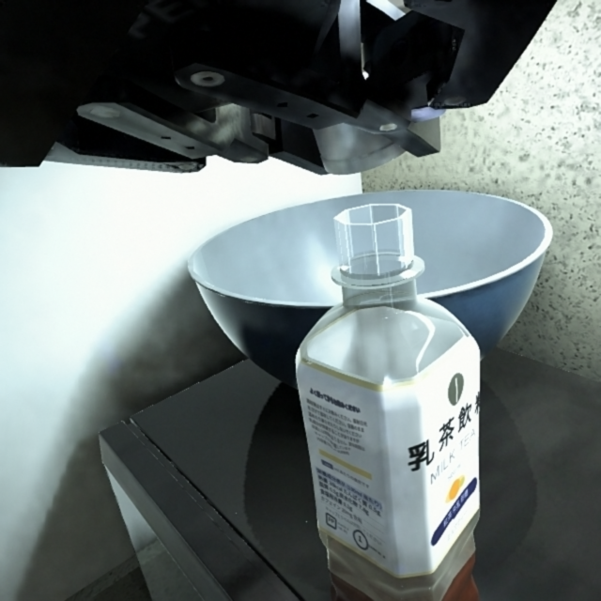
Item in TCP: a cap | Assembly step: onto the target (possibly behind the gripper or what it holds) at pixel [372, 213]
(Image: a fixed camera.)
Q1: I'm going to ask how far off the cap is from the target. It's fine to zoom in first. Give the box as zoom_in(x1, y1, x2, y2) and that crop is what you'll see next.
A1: zoom_in(300, 90, 440, 230)
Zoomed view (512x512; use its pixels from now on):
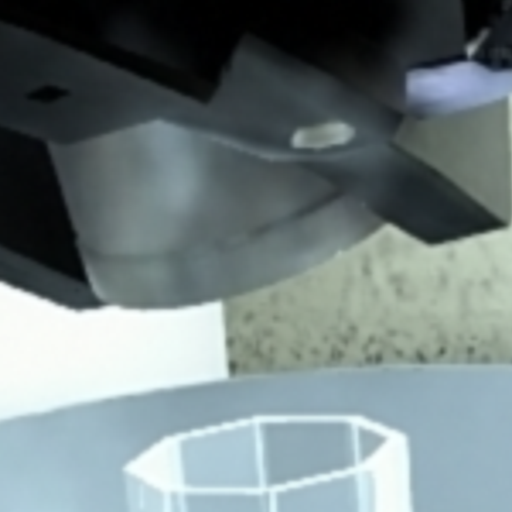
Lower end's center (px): [256, 224]
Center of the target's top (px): [264, 451]
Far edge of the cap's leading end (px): [244, 169]
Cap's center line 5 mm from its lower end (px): [240, 173]
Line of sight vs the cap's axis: 70 degrees
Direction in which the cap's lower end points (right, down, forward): [0.36, 0.77, 0.53]
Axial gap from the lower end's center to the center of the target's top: 20 mm
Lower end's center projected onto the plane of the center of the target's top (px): [273, 444]
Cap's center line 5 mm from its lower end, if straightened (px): [251, 167]
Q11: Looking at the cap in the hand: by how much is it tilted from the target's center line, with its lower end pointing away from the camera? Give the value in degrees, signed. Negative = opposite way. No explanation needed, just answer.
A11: 12
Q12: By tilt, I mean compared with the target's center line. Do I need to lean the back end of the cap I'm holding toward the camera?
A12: No.
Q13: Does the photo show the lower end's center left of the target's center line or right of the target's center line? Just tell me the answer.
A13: Right
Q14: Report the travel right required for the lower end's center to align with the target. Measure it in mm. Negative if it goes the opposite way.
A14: -1
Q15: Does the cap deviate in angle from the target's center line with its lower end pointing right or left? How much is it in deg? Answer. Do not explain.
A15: 12 degrees right
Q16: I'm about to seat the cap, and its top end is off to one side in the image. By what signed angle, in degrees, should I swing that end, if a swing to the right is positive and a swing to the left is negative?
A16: 12°
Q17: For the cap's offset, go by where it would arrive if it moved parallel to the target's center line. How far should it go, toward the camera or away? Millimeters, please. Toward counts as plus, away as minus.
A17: +2 mm
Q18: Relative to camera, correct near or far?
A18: Near
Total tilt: 17 degrees
